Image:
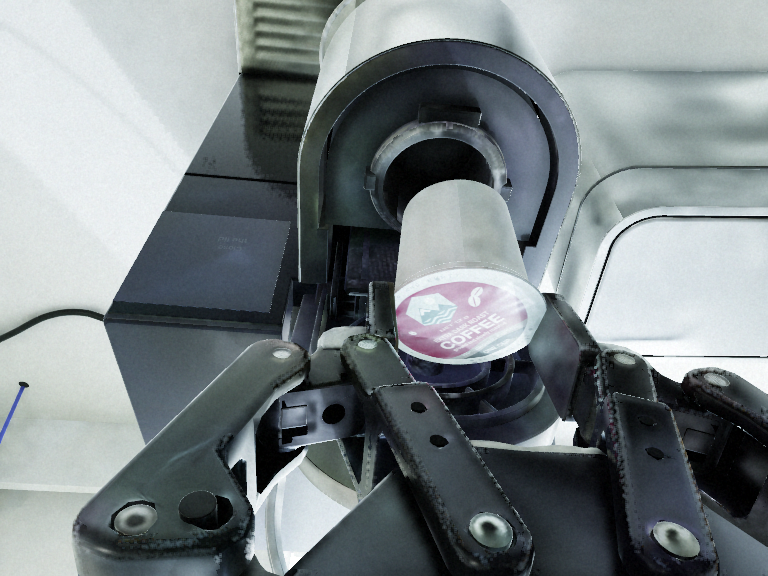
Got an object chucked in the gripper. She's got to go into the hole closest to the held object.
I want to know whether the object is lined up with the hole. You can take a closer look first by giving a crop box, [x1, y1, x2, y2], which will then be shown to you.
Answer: [220, 60, 630, 470]
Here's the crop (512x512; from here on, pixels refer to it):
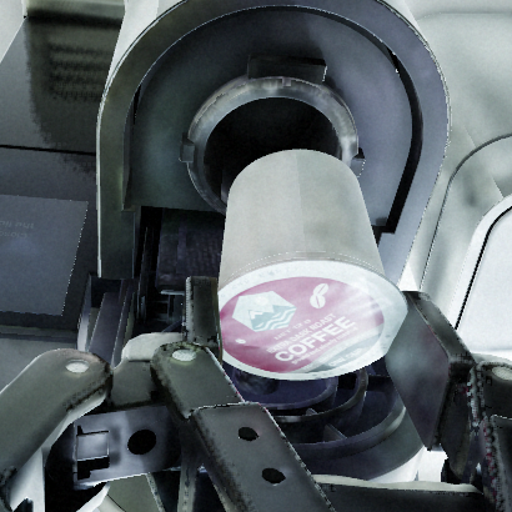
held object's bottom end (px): [293, 198]
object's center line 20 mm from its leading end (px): [297, 251]
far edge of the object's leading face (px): [299, 242]
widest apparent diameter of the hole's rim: 139 px
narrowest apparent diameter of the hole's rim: 118 px
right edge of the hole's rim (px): [342, 151]
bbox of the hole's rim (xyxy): [204, 98, 341, 217]
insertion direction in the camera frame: [0.01, -0.66, 0.75]
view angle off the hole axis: 31.6°
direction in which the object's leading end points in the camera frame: [0.03, -0.78, 0.63]
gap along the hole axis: 36.9 mm
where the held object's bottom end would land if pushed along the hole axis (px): [284, 134]
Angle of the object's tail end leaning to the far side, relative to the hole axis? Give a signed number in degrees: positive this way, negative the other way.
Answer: 9.4
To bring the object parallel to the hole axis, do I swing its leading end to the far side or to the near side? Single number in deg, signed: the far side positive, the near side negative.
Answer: 9.4
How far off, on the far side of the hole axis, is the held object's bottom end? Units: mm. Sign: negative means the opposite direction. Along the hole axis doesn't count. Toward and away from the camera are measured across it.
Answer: -9.6
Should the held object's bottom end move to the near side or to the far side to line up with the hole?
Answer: far side
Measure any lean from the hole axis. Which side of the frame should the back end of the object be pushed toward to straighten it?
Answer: Right
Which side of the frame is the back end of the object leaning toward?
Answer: Left
